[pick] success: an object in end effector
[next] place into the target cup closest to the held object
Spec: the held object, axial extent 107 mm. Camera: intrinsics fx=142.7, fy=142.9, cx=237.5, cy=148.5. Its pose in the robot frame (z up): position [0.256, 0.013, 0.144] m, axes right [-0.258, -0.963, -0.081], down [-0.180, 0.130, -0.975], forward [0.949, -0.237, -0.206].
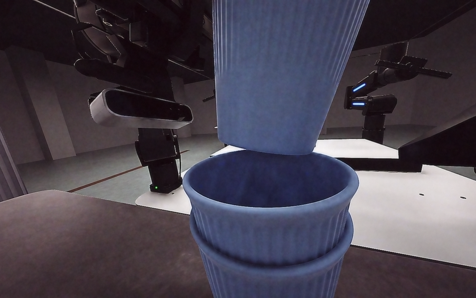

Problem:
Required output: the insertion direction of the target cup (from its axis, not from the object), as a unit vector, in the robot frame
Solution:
[0.00, 0.00, -1.00]

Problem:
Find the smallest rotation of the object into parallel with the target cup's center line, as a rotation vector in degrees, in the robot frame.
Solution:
[-11, 2, 0]

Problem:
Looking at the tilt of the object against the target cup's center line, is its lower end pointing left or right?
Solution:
Left

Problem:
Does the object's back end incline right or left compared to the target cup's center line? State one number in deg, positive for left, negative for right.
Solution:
-11

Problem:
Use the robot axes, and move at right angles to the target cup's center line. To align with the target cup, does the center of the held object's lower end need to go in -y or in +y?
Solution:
+y

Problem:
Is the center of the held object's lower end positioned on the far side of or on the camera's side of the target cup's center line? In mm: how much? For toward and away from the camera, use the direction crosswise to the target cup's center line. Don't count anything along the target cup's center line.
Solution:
12.5 mm to the far side

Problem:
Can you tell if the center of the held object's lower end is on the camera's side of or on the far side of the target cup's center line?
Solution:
Far side

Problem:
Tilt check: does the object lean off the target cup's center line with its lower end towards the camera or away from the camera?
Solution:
Towards

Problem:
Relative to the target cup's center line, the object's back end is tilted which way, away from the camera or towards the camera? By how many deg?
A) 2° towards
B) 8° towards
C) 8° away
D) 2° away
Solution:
D
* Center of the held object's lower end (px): (262, 144)
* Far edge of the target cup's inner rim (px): (261, 148)
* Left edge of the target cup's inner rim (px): (195, 166)
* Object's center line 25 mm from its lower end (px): (269, 102)
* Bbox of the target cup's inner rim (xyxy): [189, 148, 348, 206]
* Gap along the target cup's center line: 8.9 mm
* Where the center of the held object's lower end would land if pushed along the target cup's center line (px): (263, 157)
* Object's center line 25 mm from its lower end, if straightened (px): (260, 101)
